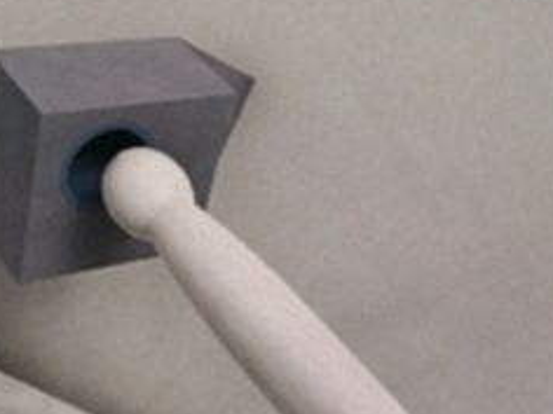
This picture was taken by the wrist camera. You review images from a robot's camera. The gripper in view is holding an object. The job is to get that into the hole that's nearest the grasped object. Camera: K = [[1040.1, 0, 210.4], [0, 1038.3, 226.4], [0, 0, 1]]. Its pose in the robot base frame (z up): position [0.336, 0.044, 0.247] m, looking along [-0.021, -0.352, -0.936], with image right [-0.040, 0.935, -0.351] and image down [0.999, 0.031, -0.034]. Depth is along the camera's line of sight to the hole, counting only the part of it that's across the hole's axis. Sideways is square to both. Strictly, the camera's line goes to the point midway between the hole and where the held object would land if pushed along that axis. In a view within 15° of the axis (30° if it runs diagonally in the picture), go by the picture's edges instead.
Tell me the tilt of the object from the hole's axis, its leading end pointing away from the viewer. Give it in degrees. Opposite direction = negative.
-7

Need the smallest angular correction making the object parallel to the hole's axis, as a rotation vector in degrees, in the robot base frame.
[5, -5, 2]

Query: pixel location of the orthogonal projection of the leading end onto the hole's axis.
[115, 176]

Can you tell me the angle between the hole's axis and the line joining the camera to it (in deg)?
44

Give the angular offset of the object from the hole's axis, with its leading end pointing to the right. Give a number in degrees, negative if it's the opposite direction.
0

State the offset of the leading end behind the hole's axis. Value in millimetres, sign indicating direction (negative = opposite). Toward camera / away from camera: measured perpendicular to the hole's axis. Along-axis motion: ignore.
-2.0

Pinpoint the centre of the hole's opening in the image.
[108, 167]

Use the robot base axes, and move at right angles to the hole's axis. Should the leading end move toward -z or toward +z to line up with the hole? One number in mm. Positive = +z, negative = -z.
-1.2

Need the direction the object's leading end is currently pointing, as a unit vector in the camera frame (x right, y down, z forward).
[-0.57, -0.62, 0.54]

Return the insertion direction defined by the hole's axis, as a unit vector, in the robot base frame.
[-0.56, -0.72, -0.40]

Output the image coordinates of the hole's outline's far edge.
[129, 191]

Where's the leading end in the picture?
[119, 162]

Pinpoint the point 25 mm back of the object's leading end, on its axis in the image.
[194, 247]

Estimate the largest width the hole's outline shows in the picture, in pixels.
90

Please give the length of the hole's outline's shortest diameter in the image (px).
65

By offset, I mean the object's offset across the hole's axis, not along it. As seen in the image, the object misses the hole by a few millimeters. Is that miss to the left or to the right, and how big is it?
To the right, 2.2 mm

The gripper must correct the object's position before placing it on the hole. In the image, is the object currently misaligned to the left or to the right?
To the right

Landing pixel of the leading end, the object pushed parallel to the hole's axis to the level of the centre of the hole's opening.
[112, 154]
